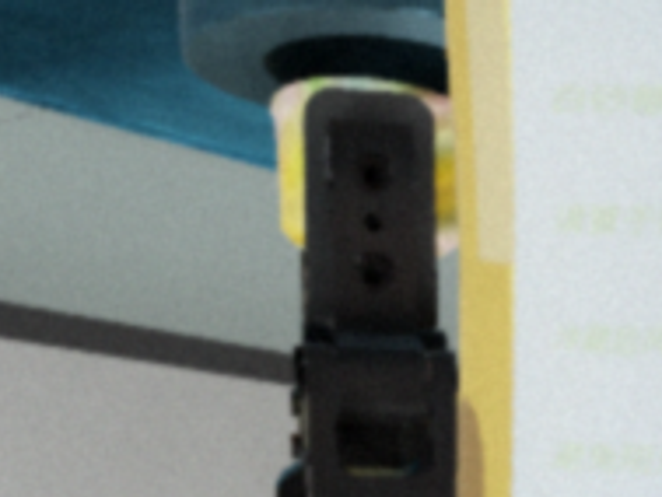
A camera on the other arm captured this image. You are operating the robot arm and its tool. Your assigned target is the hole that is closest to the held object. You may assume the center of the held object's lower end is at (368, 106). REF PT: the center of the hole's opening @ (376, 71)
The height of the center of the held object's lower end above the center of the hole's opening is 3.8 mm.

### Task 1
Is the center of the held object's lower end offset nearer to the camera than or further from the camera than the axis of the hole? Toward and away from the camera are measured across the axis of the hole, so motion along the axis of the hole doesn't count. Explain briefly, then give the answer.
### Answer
Leading end at (368, 106), hole at (376, 71)
Gap along the axis ≈ 3.8 mm
Pushed straight in, it lands at (368, 84)
Its miss has a component of 13.1 px further from the camera
Scale that way ≈ 1.7 px/mm
Offset = 13.1 / 1.7 = 7.7 mm
Answer: Further

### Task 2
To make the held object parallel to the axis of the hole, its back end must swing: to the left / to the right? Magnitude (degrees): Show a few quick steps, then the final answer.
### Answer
Leading end at (368, 106)
10 mm back along its center line: (370, 164)
If it were straight, that would be at (370, 164)
The difference has a component of 0.8 px to the right
At about 5.64 px/mm, that's 0.8 / 5.64 = 0.1 mm
Its back end leans asin(0.1 / 10) = 1° that way, so its leading end points to the left
Answer: Left, 1 deg

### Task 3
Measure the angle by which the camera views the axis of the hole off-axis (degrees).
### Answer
74 deg
